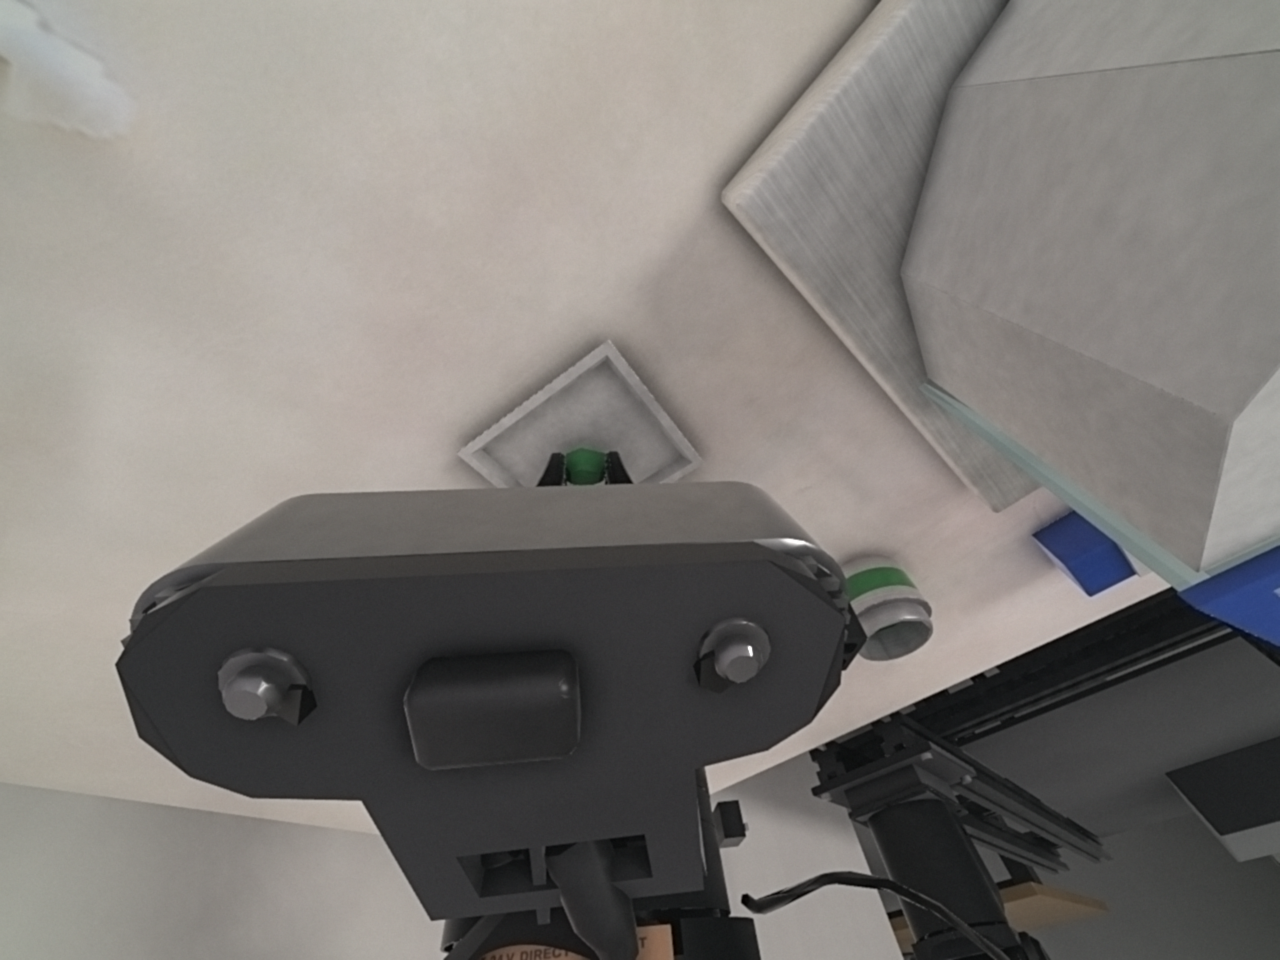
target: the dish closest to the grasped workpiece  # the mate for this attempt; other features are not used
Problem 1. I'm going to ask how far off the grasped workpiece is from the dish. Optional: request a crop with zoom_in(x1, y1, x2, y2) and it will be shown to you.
zoom_in(360, 220, 740, 600)
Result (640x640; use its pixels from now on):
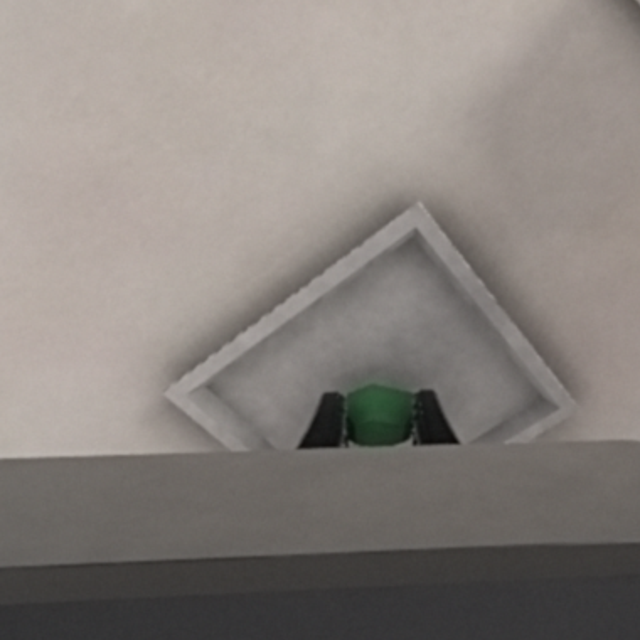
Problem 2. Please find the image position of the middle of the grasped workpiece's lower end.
(378, 402)
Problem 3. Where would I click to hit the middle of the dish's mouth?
(378, 402)
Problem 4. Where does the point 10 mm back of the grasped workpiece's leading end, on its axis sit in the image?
(378, 427)
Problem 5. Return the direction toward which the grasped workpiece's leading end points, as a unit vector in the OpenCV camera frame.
[-0.09, -0.67, 0.74]
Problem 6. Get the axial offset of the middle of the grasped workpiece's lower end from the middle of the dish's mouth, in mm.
5 mm
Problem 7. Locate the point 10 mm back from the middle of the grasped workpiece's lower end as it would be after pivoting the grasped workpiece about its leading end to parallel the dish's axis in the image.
(378, 425)
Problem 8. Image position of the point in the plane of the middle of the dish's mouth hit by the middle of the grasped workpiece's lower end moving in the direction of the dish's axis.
(378, 392)
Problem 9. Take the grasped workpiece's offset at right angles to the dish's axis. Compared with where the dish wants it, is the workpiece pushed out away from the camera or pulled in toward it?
Pulled in
